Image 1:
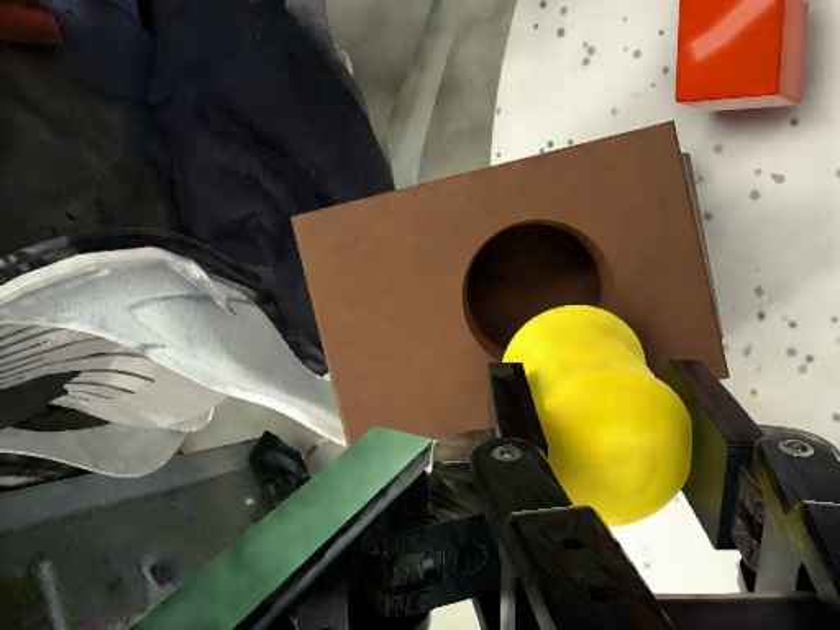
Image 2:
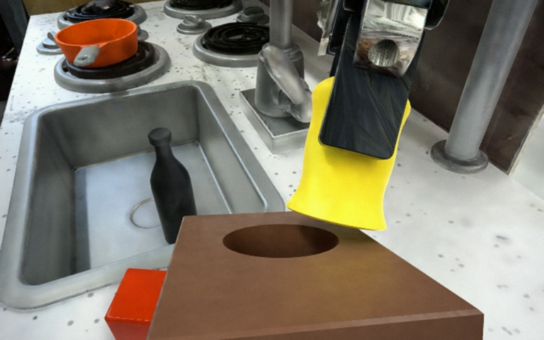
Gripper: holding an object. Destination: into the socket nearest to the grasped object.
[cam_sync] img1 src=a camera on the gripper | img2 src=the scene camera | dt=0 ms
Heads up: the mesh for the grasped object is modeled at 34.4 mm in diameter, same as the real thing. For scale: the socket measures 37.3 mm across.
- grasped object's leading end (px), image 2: (334, 217)
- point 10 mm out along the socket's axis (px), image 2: (280, 208)
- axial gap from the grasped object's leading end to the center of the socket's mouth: 5.2 mm
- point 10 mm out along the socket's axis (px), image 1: (540, 298)
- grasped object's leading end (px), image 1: (572, 373)
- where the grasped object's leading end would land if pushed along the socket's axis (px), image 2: (334, 232)

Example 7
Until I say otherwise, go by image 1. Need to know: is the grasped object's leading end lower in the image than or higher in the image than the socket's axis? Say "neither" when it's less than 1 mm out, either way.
lower

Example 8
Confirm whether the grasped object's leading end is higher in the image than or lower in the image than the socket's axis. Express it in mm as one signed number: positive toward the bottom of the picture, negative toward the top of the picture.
18.1
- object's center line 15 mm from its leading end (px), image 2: (344, 174)
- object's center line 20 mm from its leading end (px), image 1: (588, 407)

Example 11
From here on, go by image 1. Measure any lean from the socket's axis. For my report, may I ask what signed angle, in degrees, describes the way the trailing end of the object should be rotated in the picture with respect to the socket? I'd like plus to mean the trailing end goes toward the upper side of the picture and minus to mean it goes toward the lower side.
+12°

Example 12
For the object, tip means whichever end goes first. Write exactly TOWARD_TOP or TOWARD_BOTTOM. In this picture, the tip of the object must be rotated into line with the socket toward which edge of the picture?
TOWARD_BOTTOM

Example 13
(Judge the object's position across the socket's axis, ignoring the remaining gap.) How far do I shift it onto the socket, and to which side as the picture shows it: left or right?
8.1 mm to the left
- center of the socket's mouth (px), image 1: (538, 296)
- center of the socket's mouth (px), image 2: (280, 238)
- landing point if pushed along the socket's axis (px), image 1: (570, 370)

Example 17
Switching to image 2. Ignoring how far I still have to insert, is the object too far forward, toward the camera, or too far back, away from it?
It's too far back.

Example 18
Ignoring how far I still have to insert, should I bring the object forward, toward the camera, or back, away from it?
I should bring it forward.

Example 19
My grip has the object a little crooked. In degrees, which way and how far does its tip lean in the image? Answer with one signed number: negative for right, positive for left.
12°
